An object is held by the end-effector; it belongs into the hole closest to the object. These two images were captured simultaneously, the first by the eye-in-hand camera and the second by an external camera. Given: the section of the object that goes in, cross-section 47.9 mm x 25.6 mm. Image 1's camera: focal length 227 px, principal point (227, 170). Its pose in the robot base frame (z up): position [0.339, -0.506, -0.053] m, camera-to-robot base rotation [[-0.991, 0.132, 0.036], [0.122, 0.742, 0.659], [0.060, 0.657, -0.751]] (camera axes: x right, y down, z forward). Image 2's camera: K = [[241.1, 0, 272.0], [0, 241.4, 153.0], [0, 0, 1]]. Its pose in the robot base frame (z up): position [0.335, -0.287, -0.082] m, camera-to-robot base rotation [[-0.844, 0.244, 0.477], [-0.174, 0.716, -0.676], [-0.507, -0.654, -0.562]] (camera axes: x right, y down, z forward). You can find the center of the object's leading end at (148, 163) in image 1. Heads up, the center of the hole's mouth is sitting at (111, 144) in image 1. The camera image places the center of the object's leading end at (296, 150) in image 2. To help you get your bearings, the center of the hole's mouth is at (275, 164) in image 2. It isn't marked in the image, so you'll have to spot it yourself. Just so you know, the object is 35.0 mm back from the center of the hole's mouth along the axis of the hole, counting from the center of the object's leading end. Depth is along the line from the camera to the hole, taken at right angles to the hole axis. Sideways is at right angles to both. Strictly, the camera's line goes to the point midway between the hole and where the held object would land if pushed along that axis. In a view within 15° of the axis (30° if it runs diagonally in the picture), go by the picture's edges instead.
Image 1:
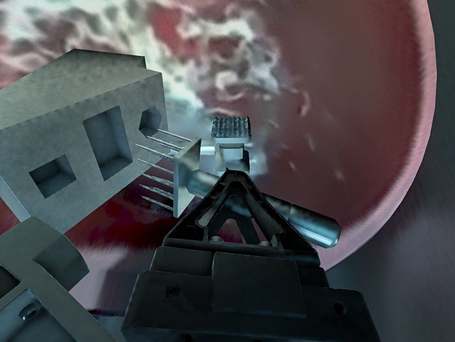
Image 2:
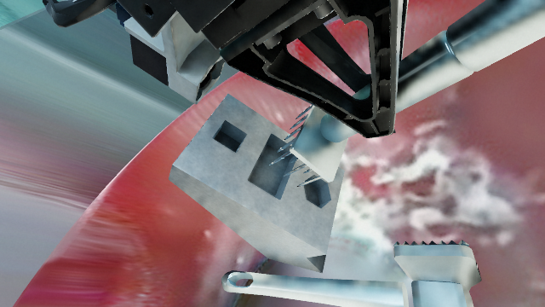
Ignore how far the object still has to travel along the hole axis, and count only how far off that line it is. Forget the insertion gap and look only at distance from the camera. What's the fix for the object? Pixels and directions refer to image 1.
Move it toward the camera.
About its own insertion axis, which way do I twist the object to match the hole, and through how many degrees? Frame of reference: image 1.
Counterclockwise, through 3 degrees.
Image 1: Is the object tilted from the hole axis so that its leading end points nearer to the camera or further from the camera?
nearer
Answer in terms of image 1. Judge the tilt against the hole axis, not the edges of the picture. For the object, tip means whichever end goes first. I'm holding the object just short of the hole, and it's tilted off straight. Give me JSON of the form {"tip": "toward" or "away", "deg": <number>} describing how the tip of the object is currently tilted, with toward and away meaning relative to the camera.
{"tip": "toward", "deg": 6}
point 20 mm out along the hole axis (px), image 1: (131, 152)
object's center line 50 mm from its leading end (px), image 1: (209, 187)
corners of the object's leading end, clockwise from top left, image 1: (134, 143), (157, 128), (159, 178), (140, 196)
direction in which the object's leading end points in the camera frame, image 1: [-0.92, -0.33, 0.21]
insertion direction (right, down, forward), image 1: [-0.89, -0.33, 0.31]
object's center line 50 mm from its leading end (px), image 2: (347, 119)
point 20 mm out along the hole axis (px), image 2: (287, 154)
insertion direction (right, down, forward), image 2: [-0.44, 0.43, 0.79]
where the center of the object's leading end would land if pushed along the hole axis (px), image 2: (274, 169)
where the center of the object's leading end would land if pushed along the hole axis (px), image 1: (114, 149)
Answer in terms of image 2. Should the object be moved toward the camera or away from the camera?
away from the camera
